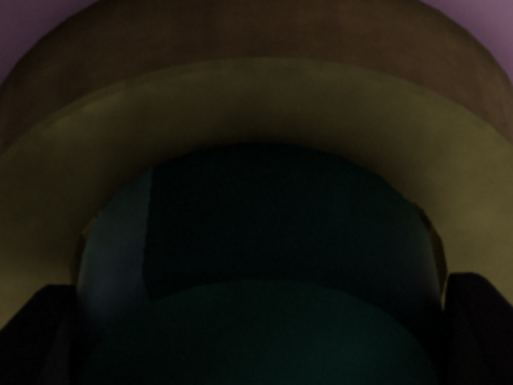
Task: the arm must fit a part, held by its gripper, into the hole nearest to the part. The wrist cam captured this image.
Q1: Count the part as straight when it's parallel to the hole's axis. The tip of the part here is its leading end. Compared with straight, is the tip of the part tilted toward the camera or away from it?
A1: The tip is tilted 5° away from the camera.
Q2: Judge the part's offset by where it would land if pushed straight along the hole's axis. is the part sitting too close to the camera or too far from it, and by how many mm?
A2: too close to the camera, 4.1 mm
